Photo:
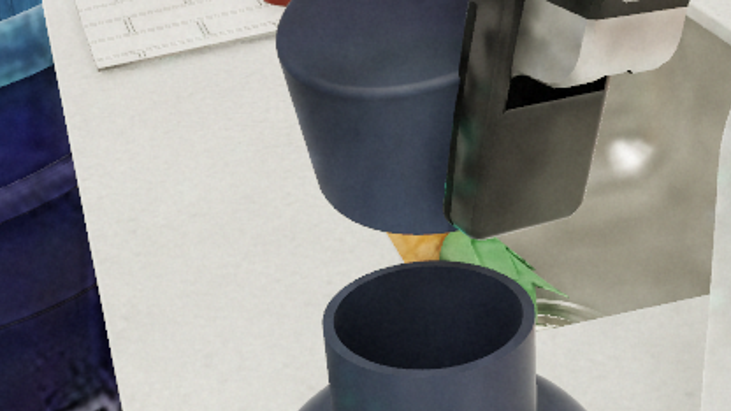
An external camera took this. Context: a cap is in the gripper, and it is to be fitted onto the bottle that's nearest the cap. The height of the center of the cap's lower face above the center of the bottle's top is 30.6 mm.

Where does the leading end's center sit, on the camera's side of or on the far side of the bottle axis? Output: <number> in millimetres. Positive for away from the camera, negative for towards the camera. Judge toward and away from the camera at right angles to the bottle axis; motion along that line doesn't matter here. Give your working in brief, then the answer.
Leading end at (445,148), bottle at (426,314)
Gap along the axis ≈ 30.6 mm
Pushed straight on, it lands at (453,306)
Its miss has a component of 7.2 px away from the camera
Scale that way ≈ 3.16 px/mm
Offset = 7.2 / 3.16 = 2.3 mm
So: +2.3
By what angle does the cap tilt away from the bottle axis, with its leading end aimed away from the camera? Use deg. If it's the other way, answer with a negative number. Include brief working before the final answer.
If it were straight, the cap would be seen about 64° from end-on
It's seen about 52° from end-on
Its rear end leans 64 - 52 = 12° towards the camera, so its leading end points away from the camera
So: +12
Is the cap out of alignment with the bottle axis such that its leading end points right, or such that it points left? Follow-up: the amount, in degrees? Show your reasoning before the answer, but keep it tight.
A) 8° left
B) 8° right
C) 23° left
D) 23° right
Leading end at (445,148)
20 mm back along its center line: (422,47)
If it were straight, that would be at (439,31)
The difference has a component of 17.9 px left
At about 6.68 px/mm, that's 17.9 / 6.68 = 2.7 mm
Its rear end leans asin(2.7 / 20) = 8° that way, so its leading end points right
So: B
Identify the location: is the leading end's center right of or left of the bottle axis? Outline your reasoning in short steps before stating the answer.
Leading end at (445,148), bottle at (426,314)
Gap along the axis ≈ 30.6 mm
Pushed straight on, it lands at (453,306)
Its miss has a component of 26.7 px right
Scale that way ≈ 5.86 px/mm
Offset = 26.7 / 5.86 = 4.6 mm
So: right
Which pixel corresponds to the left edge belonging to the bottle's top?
(320,320)
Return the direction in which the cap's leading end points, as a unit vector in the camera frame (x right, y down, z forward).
[0.31, 0.68, 0.66]
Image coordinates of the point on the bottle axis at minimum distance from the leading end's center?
(416,156)
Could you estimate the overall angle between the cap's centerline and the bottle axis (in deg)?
14
